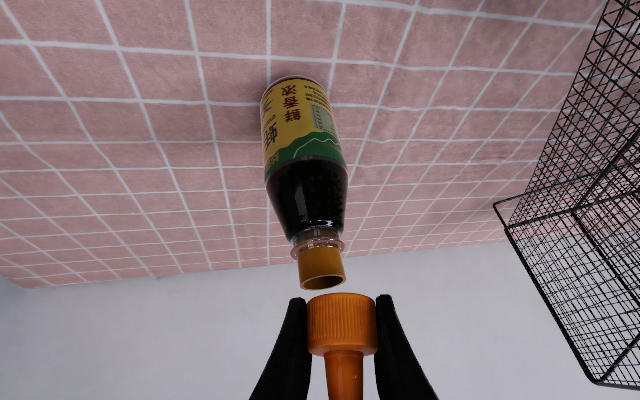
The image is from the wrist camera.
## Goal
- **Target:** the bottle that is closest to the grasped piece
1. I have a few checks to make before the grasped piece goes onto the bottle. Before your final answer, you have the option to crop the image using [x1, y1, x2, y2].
[230, 160, 470, 400]
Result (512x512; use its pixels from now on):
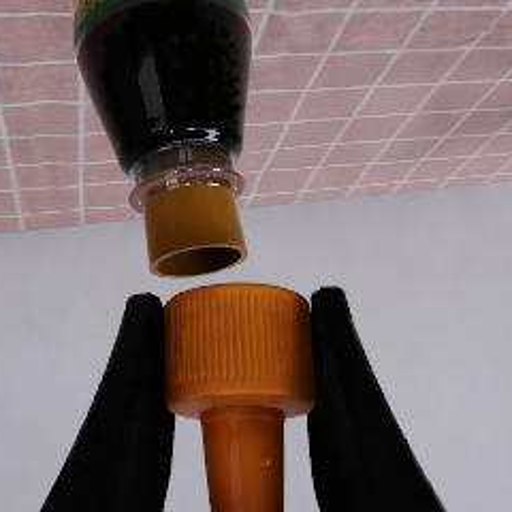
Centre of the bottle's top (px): (199, 262)
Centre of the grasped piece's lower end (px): (236, 307)
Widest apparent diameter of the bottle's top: 100 px
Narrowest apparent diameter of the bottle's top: 30 px
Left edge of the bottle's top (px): (149, 271)
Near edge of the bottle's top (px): (195, 246)
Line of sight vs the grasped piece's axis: 72°
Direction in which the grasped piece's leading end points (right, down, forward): [0.00, -0.79, 0.61]
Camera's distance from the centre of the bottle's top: 16.0 cm
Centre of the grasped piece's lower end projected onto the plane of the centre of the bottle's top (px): (223, 236)
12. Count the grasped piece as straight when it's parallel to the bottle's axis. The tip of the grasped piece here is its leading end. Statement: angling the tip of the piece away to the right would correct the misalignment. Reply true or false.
false
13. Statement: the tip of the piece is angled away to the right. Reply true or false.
true
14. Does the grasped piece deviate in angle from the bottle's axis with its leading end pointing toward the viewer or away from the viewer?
Away
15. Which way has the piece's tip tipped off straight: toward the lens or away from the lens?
Away from the lens, by 5°.
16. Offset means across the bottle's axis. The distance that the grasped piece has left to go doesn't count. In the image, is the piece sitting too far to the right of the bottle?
Yes
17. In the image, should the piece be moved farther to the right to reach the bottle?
No
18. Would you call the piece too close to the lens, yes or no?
Yes
